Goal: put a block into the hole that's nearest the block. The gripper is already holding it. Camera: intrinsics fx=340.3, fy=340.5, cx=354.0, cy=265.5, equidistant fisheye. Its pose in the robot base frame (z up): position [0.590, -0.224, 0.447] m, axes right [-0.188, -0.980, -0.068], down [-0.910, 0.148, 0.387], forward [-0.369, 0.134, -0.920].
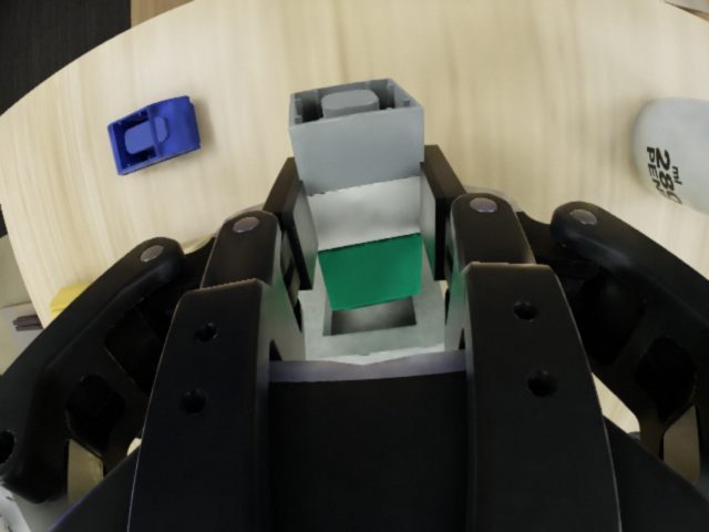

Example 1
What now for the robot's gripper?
Swing the block's back end 5° left, pivoting on its leading end. Twist it 9° clockwise, as seen from its back end. Shift the block 2.3 mm left and 1.4 mm closer to the camera. Then guide it straight in.

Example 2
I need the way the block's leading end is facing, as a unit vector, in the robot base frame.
[-0.92, 0.09, -0.38]

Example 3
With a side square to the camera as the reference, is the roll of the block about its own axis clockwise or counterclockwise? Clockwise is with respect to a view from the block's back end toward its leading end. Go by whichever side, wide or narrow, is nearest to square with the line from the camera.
Counterclockwise

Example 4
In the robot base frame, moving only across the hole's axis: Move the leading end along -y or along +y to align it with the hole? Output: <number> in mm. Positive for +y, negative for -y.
2.0

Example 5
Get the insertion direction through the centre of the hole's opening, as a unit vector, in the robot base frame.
[-0.93, 0.00, -0.37]

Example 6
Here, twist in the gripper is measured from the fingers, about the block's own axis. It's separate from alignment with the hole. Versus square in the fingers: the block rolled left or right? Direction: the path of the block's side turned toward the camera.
Right

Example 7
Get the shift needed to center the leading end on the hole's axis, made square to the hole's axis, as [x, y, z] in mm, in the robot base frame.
[-0.7, 2.0, 1.6]
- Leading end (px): [370, 279]
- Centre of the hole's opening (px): [368, 294]
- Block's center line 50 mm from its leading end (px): [356, 163]
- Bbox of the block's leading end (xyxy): [332, 250, 412, 312]
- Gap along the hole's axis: 6.9 mm
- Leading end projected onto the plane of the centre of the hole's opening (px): [372, 290]
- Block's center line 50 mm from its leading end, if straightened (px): [341, 164]
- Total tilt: 5°
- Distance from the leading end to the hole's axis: 2.7 mm
